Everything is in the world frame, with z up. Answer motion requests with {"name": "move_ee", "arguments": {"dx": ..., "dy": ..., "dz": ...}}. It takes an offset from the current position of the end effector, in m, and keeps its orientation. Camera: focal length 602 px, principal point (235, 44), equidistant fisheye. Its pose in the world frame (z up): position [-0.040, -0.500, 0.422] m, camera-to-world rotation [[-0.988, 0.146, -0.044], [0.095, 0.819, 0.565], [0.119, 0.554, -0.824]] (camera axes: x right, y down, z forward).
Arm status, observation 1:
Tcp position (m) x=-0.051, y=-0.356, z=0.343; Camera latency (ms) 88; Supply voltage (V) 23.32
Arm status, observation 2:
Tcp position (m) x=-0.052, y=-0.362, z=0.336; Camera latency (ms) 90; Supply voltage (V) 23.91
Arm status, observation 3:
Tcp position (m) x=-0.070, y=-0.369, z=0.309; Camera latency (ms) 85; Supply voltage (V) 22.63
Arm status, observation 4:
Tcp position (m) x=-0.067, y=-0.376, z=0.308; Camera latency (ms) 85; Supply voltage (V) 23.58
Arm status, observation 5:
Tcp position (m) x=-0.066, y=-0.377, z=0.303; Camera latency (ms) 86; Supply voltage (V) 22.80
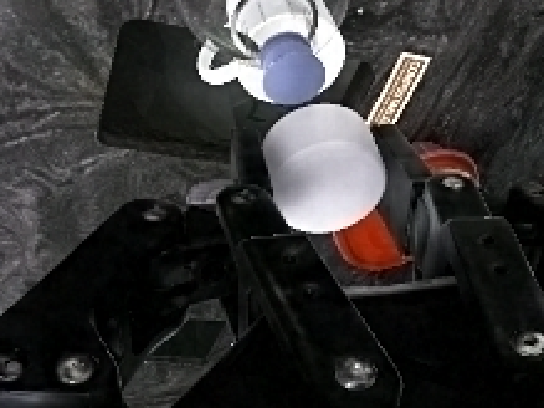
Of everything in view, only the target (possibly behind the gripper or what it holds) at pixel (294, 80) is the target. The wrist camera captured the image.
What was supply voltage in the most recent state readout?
22.80 V
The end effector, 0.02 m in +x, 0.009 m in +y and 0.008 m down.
{"name": "move_ee", "arguments": {"dx": 0.020, "dy": 0.009, "dz": -0.008}}
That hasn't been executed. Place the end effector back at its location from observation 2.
{"name": "move_ee", "arguments": {"dx": 0.014, "dy": 0.015, "dz": 0.033}}
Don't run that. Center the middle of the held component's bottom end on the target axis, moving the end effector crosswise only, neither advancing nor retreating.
{"name": "move_ee", "arguments": {"dx": 0.001, "dy": -0.004, "dz": 0.000}}
